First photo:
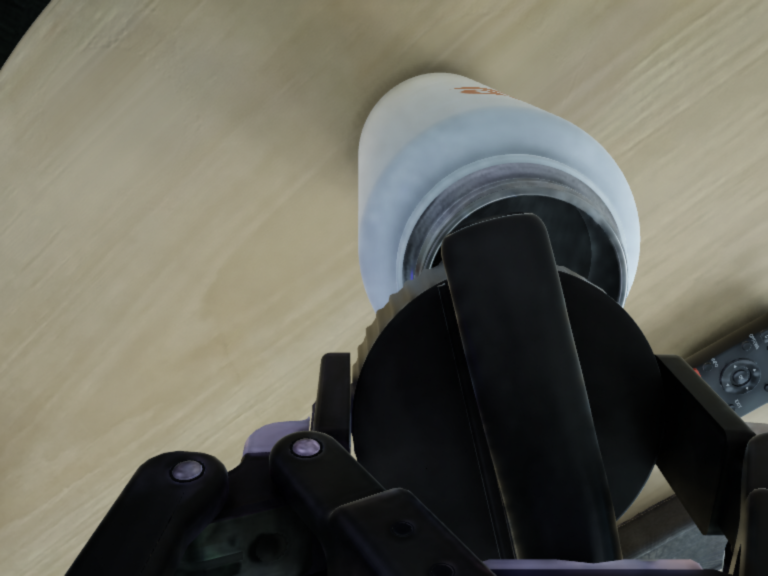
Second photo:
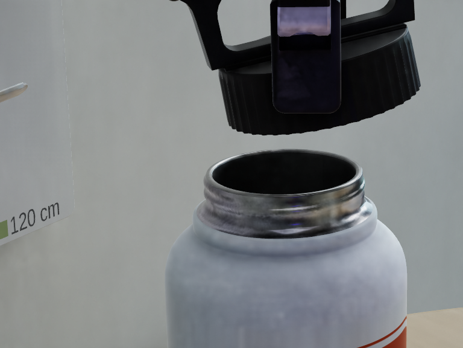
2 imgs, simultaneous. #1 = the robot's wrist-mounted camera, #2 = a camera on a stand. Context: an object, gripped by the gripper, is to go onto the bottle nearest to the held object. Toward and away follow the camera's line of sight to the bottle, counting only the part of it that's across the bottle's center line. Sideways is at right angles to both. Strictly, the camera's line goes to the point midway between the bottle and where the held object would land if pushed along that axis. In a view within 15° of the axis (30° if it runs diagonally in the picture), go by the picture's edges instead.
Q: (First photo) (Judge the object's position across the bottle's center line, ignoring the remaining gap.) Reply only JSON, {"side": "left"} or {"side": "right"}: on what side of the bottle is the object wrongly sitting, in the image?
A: {"side": "left"}
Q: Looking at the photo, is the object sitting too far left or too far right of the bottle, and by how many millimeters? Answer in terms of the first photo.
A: Too far left, 18.7 mm
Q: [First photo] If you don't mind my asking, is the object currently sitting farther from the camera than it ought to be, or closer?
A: farther
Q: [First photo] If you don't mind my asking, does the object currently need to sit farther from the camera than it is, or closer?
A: closer
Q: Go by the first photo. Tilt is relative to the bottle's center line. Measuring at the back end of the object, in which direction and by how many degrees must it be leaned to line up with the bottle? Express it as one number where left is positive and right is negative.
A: +4.5°
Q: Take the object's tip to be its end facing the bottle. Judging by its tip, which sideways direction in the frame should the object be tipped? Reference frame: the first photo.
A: Right
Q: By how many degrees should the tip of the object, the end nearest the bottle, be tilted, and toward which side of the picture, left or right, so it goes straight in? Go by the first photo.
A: 4.5° to the right
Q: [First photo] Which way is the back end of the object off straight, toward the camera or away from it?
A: Toward the camera, by 9.3°.
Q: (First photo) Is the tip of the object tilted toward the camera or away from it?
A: away
